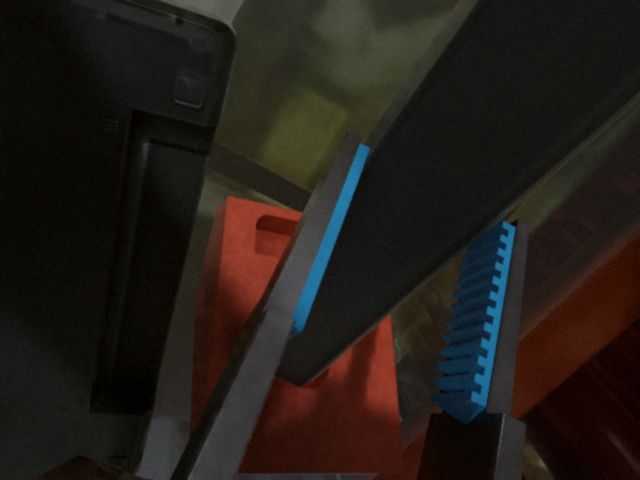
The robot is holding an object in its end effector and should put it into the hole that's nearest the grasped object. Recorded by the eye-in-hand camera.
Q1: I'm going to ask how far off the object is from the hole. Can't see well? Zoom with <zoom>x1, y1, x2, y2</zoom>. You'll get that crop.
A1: <zoom>130, 120, 440, 430</zoom>
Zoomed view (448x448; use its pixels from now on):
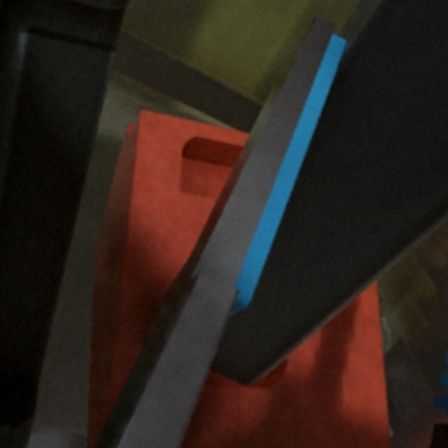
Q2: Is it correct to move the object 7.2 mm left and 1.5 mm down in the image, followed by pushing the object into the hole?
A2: No. That move goes the wrong way. Tilt the object's rear end 9.1° down in the image, pivoting on its leading end. Roll it 18.5° counterclockwise, as seen from its rear end. Move the object 7.2 mm right and 1.5 mm down in the image. Then guide it straight in.
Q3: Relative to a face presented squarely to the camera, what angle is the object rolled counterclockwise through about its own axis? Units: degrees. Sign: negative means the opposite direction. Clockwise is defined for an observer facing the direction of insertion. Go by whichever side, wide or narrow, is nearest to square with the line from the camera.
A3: 21.3
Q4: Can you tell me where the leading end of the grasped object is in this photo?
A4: (215, 335)
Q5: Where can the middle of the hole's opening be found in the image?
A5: (229, 347)
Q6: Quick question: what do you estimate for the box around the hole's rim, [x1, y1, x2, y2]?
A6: [166, 307, 287, 388]
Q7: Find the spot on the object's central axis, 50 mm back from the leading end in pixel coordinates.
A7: (282, 260)
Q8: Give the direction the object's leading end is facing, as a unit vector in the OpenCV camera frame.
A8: [-0.41, 0.57, 0.71]
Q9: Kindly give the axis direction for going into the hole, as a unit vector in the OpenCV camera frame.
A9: [-0.39, 0.44, 0.81]
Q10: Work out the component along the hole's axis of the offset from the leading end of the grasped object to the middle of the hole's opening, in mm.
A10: 6.8 mm
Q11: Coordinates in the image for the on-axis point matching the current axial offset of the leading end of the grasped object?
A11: (237, 342)
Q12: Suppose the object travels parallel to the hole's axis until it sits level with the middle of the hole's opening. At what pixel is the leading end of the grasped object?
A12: (209, 340)
